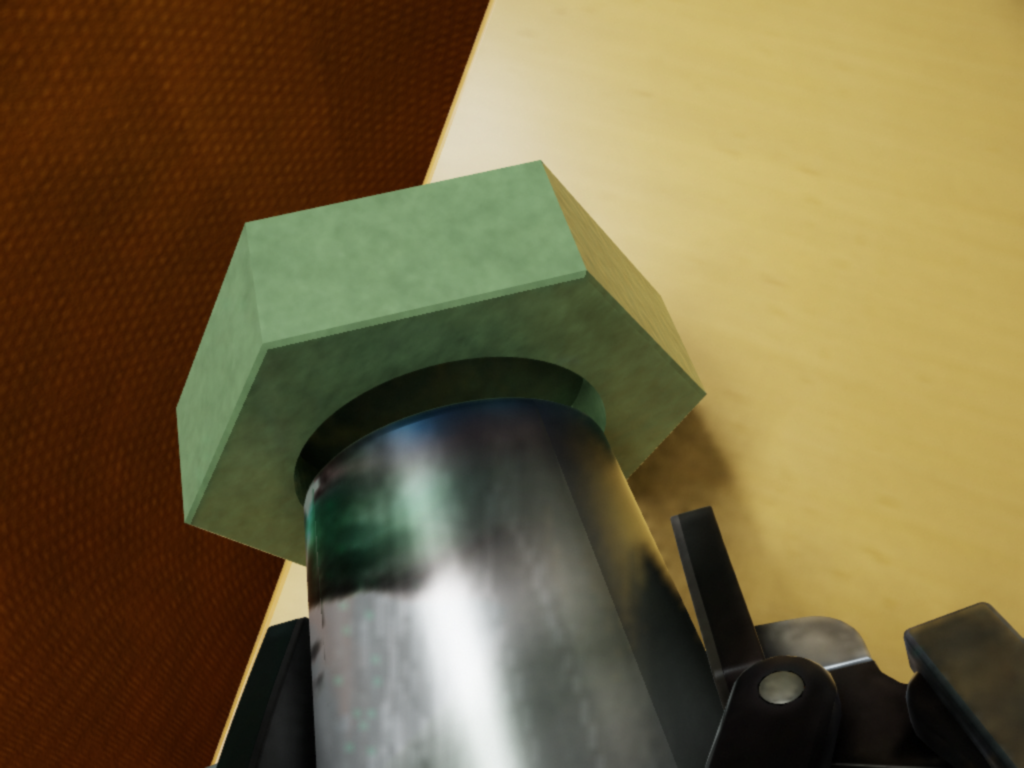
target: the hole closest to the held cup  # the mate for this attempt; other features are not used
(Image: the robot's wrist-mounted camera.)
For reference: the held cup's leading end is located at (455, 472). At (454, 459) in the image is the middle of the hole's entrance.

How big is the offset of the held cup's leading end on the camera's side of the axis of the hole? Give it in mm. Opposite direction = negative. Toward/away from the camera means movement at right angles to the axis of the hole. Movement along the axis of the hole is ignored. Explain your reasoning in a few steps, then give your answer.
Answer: Leading end at (455, 472), hole at (454, 459)
Gap along the axis ≈ 2.9 mm
Pushed straight in, it lands at (452, 458)
Its miss has a component of 1.0 px closer to the camera
Scale that way ≈ 2.98 px/mm
Offset = 1.0 / 2.98 = 0.3 mm
So: 0.3
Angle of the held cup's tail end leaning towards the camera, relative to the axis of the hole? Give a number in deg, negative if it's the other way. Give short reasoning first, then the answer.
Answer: If it were straight, the held cup would be seen about 59° from end-on
It's seen about 65° from end-on
Its tail end leans 65 - 59 = 6° farther from the camera, so its leading end points closer to the camera
So: -6
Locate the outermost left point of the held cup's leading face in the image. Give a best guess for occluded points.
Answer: (308, 510)
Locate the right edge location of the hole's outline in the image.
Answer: (606, 418)
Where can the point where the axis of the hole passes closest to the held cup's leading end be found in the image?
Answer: (458, 472)
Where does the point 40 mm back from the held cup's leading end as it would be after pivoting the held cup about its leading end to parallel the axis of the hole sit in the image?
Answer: (514, 691)
